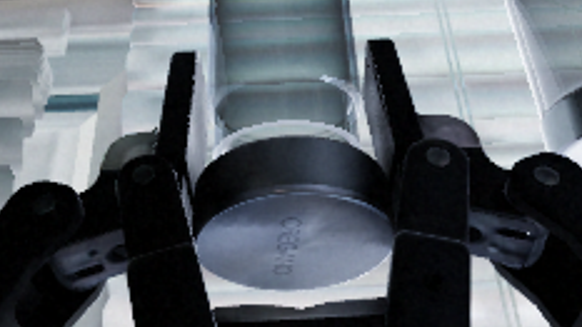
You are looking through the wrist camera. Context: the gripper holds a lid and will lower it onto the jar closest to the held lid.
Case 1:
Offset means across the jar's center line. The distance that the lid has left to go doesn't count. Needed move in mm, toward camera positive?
-12.7 mm
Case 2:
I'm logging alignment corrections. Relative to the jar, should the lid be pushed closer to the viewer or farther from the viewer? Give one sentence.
It should be pushed farther from the viewer.
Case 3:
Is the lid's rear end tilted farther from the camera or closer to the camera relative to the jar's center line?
closer
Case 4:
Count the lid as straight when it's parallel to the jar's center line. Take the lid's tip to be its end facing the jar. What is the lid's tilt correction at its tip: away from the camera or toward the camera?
The tip needs 11.1° toward the camera.
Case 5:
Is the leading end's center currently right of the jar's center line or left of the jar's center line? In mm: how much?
right, 0.5 mm
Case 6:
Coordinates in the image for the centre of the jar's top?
(286, 156)
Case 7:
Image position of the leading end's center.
(290, 194)
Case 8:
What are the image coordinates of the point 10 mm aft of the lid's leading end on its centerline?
(293, 233)
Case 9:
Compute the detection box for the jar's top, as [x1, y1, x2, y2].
[214, 120, 361, 184]
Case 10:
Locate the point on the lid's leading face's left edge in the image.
(194, 199)
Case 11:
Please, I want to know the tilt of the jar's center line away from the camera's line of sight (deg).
64.2°
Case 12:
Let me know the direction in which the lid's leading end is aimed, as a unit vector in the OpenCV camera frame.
[-0.02, -0.74, 0.67]
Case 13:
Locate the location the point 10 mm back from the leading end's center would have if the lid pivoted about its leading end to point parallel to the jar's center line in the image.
(293, 237)
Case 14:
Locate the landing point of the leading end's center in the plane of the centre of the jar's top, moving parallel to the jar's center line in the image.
(287, 133)
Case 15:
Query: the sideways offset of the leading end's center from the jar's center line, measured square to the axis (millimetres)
12.7 mm
